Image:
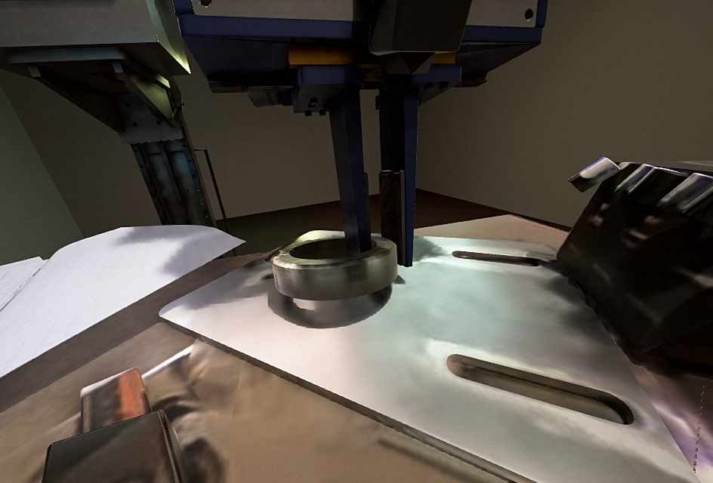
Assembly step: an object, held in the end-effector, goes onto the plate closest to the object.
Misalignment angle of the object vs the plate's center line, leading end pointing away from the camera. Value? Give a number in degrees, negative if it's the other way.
-12
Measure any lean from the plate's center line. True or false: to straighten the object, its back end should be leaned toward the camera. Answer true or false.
true
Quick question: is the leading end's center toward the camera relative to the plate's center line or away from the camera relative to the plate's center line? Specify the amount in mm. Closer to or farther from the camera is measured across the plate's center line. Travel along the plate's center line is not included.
toward, 8.6 mm
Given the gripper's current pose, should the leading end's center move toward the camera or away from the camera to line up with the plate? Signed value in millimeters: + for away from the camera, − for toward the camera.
+8.6
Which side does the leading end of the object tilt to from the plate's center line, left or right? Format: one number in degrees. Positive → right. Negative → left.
+2
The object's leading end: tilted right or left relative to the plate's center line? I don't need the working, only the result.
right
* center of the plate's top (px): (376, 277)
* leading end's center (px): (335, 273)
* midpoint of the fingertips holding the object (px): (377, 261)
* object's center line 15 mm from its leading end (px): (332, 248)
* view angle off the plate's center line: 58°
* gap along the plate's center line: 8.7 mm
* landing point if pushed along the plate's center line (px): (337, 286)
